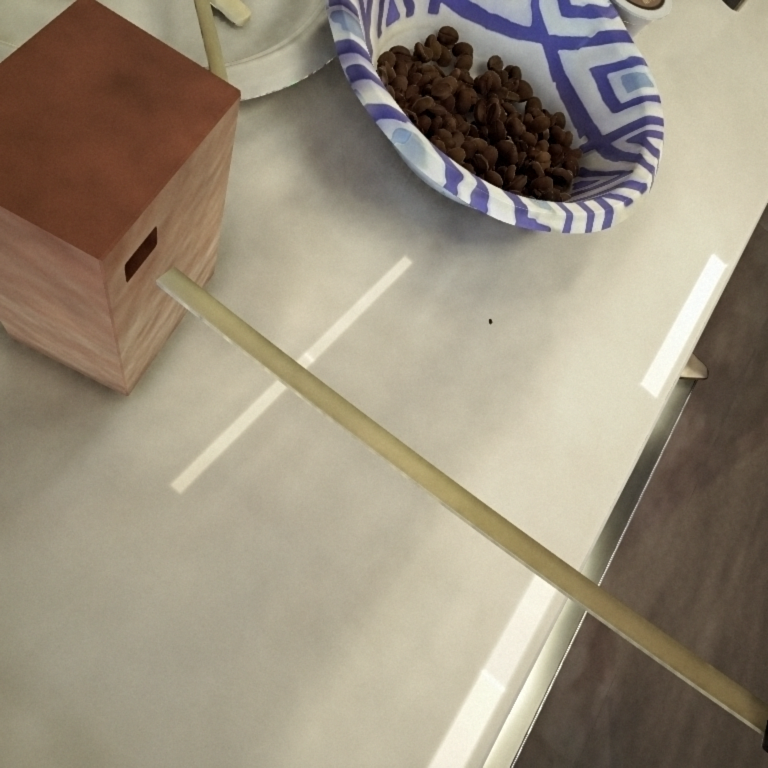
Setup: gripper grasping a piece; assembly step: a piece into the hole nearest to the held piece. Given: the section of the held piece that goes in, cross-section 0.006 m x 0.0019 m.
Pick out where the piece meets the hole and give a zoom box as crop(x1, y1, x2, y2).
crop(80, 180, 300, 400)
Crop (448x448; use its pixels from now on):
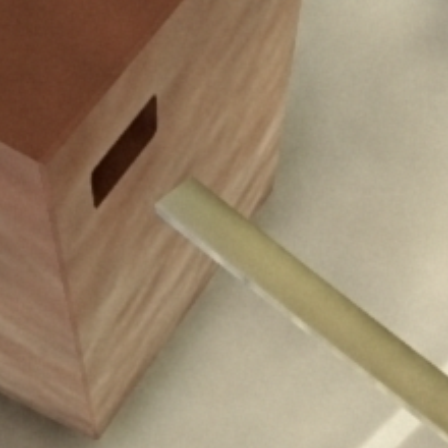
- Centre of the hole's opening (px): (125, 151)
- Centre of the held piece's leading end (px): (173, 194)
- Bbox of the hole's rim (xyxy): [89, 91, 157, 211]
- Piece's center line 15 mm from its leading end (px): (288, 276)
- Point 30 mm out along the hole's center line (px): (390, 298)
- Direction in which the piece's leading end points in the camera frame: [-0.81, -0.57, 0.07]
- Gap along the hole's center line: 5.6 mm
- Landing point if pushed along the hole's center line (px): (123, 166)

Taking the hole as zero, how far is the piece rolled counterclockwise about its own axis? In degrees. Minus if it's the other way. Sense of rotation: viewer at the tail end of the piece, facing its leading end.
-1

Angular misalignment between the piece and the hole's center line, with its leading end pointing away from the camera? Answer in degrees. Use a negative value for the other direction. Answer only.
+13

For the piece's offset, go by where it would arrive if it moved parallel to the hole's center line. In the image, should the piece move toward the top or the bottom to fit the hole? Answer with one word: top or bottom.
top

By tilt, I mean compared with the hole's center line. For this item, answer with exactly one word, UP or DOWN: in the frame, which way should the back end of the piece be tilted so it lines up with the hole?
UP

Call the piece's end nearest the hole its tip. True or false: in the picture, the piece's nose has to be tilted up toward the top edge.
False

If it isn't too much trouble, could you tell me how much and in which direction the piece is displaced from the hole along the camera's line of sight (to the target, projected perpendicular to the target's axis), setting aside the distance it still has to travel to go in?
1.7 mm away from the camera

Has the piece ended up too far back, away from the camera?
Yes
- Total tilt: 15°
